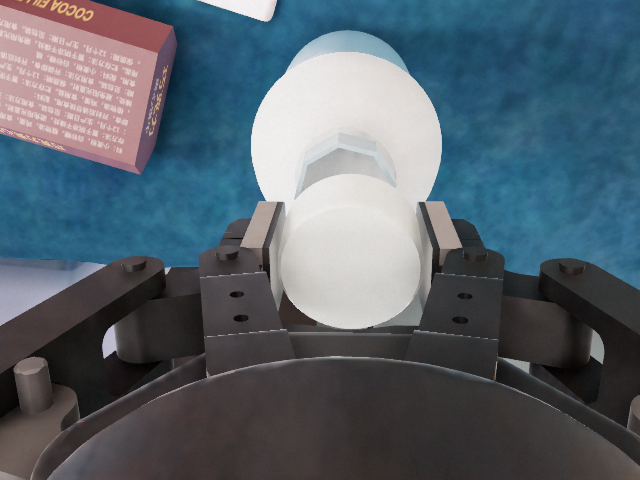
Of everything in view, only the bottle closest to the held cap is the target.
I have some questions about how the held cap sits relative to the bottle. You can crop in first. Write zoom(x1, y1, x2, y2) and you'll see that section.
zoom(210, 70, 460, 320)
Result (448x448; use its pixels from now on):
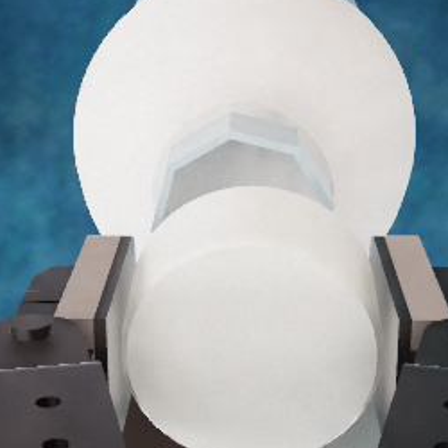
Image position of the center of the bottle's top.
(242, 219)
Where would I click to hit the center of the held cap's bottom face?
(253, 299)
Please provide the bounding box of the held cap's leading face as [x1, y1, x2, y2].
[131, 186, 376, 403]
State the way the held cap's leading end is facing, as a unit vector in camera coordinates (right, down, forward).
[0.06, -0.46, 0.89]
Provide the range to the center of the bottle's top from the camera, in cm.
21.5 cm
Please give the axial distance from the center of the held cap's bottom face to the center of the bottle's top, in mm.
26.5 mm
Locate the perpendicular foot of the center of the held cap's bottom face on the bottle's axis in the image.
(241, 273)
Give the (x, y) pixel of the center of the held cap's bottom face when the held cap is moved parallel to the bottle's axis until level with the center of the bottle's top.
(252, 243)
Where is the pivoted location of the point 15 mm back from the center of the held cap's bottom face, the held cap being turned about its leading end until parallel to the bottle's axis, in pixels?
(253, 338)
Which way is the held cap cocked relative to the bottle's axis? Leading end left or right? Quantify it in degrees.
right, 1 degree
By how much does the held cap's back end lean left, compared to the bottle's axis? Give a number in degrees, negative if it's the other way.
1
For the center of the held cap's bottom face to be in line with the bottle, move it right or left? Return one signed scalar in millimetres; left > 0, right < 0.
1.8
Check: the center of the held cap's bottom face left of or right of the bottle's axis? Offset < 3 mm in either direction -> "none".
none
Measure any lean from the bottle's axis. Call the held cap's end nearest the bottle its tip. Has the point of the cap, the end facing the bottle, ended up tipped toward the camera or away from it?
Toward the camera
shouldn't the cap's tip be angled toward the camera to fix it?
no
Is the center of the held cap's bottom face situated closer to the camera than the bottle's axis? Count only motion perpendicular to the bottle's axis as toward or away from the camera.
no
